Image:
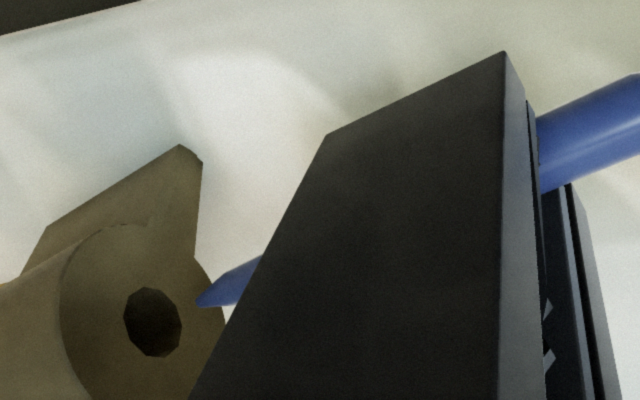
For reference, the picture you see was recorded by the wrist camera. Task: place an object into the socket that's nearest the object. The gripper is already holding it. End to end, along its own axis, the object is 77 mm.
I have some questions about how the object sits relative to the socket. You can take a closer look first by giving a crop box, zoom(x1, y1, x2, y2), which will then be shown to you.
zoom(70, 200, 270, 400)
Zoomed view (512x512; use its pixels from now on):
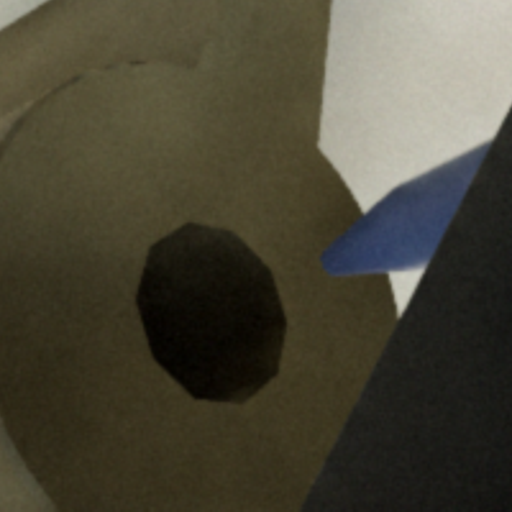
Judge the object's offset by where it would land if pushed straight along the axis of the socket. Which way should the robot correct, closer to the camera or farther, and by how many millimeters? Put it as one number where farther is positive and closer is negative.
-6 mm
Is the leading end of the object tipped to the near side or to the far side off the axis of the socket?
Near side
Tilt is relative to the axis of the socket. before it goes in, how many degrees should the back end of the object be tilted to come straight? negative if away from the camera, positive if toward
+4°
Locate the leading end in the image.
[331, 262]
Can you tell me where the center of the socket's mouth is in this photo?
[215, 311]
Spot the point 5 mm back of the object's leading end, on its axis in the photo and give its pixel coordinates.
[387, 238]
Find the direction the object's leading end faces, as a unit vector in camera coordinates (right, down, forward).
[-0.83, 0.39, 0.40]
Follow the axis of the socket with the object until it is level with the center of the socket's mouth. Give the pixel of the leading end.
[275, 286]
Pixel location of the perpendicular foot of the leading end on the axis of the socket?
[271, 287]
